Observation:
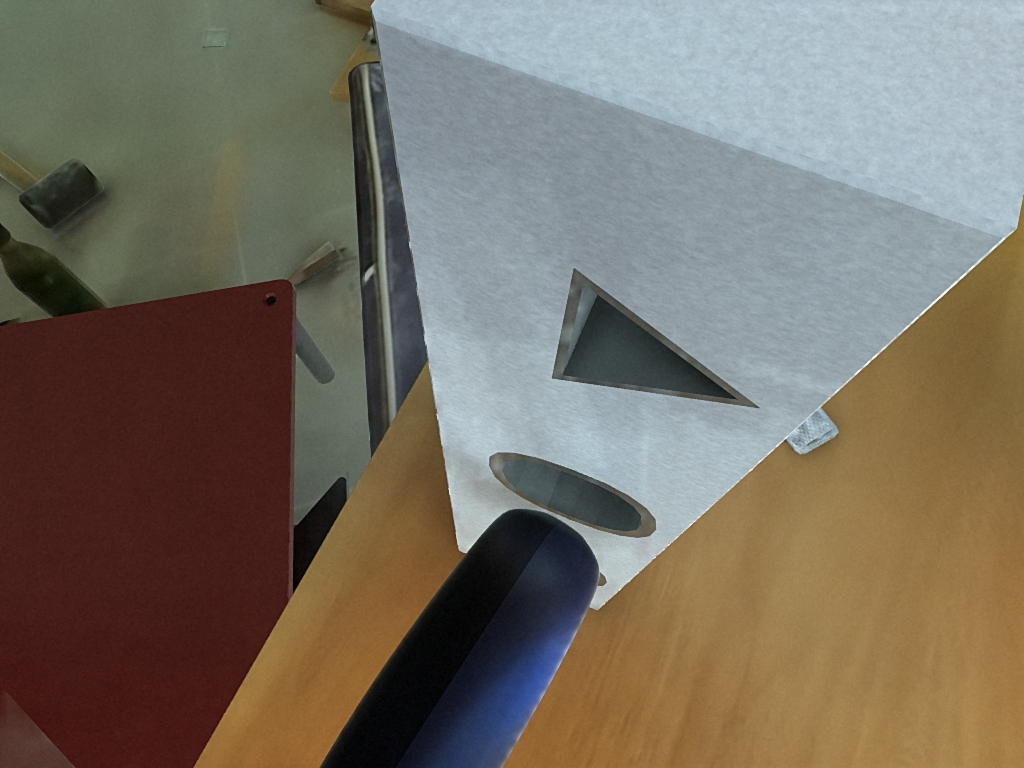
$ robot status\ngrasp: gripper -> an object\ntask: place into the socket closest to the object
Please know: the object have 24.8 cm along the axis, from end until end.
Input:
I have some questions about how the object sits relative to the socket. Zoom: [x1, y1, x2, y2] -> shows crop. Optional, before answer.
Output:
[170, 258, 680, 768]
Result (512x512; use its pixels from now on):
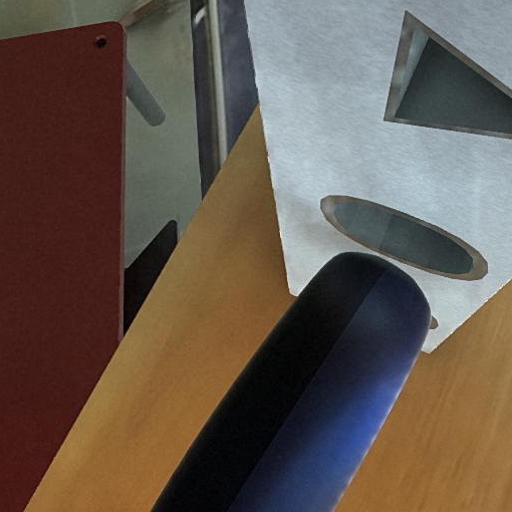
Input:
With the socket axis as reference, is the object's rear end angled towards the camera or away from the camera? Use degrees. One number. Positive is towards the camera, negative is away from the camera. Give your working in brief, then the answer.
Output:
If it were straight, the object would be seen about 76° from end-on
It's seen about 78° from end-on
Its rear end leans 78 - 76 = 2° away from the camera, so its leading end points towards the camera
So: -2
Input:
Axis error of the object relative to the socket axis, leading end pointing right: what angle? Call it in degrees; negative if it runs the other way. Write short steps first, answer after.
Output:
Leading end at (393, 269)
50 mm back along its center line: (269, 468)
If it were straight, that would be at (305, 490)
The difference has a component of 41.5 px left
At about 4.82 px/mm, that's 41.5 / 4.82 = 8.6 mm
Its rear end leans asin(8.6 / 50) = 10° that way, so its leading end points right
So: +10
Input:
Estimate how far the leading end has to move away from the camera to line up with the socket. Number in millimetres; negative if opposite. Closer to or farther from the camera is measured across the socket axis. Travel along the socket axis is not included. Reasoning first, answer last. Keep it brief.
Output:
Leading end at (393, 269), socket at (402, 239)
Gap along the axis ≈ 6.0 mm
Pushed straight in, it lands at (402, 246)
Its miss has a component of 5.8 px away from the camera
Scale that way ≈ 1.18 px/mm
Offset = 5.8 / 1.18 = 4.9 mm
So: -4.9
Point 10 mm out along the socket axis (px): (385, 280)
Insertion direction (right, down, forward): [0.39, -0.84, 0.37]
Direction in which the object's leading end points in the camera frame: [0.54, -0.78, 0.31]
